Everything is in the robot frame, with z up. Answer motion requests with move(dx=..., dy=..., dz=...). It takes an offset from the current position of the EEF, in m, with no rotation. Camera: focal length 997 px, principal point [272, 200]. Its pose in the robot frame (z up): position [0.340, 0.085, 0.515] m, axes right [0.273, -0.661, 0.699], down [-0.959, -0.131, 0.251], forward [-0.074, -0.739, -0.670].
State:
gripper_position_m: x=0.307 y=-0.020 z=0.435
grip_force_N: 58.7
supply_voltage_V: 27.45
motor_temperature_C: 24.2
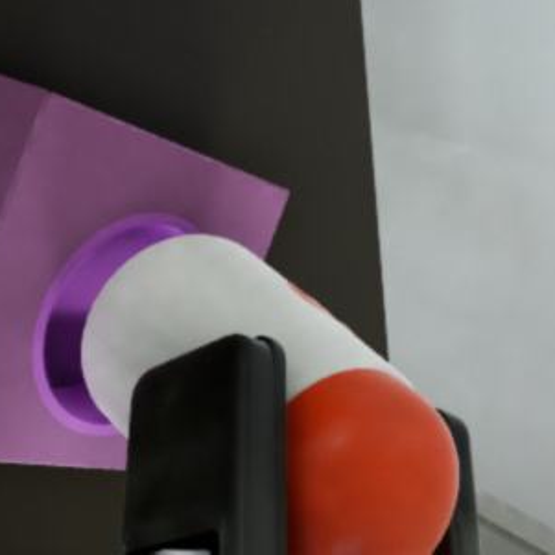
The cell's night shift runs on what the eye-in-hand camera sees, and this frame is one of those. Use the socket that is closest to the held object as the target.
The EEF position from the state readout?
x=0.307 y=-0.020 z=0.435

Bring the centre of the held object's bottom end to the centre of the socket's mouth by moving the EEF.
move(dx=-0.002, dy=0.001, dz=-0.009)
